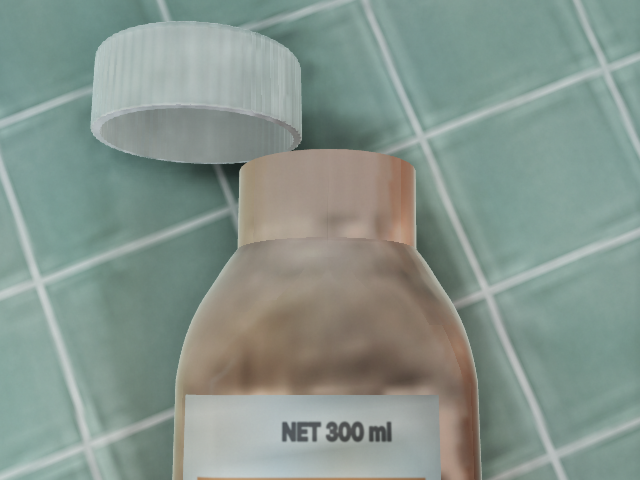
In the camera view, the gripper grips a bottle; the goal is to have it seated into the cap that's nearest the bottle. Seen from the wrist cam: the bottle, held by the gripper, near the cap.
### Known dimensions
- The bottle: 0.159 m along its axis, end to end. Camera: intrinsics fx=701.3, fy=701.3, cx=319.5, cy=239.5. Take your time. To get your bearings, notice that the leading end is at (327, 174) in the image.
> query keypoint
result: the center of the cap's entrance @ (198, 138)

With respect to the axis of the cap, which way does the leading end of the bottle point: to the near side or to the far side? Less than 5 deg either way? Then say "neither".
neither
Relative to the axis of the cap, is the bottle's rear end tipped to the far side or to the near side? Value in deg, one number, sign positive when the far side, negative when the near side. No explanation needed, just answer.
-1
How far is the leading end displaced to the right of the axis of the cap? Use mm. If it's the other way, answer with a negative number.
25.5
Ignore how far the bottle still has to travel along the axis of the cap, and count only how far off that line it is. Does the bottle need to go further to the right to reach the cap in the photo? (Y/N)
N
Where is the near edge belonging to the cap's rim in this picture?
(189, 107)
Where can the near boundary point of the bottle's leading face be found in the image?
(336, 148)
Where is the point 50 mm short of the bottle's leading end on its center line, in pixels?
(326, 434)
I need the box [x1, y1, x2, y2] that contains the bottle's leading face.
[240, 148, 414, 193]
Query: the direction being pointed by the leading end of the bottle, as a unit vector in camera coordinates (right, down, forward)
[0.01, -0.99, 0.16]
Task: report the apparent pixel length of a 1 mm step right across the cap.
5.1
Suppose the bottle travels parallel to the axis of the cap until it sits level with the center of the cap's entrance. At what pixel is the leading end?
(327, 139)
